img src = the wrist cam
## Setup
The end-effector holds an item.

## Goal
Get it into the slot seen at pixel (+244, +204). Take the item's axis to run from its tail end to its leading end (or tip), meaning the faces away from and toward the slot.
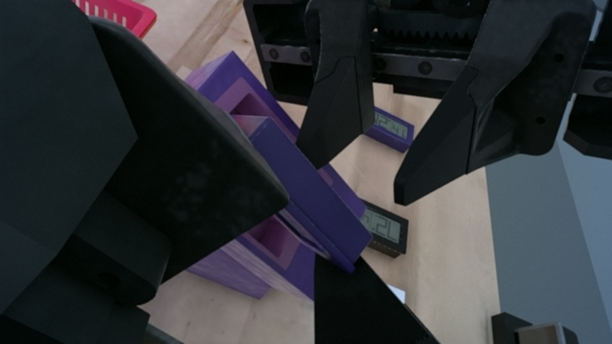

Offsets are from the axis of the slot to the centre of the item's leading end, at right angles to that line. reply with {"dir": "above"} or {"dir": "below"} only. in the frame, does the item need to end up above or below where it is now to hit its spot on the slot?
{"dir": "below"}
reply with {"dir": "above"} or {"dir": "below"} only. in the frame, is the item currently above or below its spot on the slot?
{"dir": "above"}
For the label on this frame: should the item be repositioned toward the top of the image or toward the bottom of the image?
Bottom
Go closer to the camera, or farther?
Farther.
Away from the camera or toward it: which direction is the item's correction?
Away from the camera.
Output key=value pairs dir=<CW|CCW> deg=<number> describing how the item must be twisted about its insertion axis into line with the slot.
dir=CCW deg=2
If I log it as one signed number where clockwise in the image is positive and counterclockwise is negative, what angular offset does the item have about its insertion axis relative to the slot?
2°
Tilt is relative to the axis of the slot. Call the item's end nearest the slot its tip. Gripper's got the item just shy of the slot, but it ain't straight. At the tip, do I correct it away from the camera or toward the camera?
Toward
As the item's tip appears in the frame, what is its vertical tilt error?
Tip tilted up
